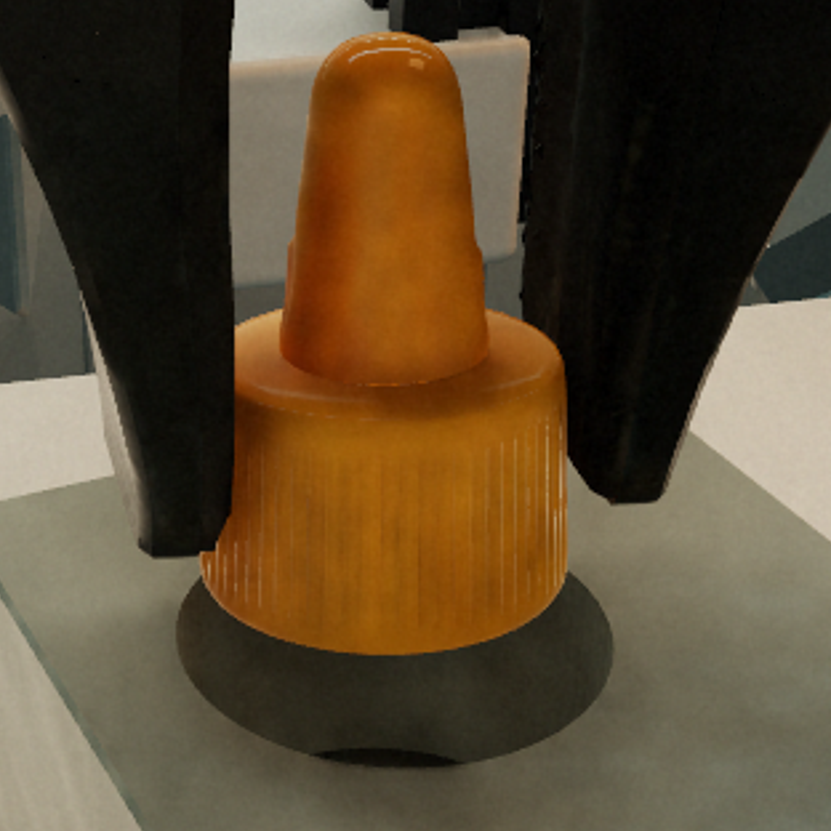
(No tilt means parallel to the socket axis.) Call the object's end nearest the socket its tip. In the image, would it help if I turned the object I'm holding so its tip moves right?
No

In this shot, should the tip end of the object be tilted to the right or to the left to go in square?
It should be tilted to the left.

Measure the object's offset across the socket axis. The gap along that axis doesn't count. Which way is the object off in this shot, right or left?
It's off to the left.

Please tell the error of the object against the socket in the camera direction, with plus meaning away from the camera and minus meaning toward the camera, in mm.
+3.4 mm

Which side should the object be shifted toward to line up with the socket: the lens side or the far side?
the lens side

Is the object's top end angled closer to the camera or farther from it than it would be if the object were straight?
It's angled farther from the camera.
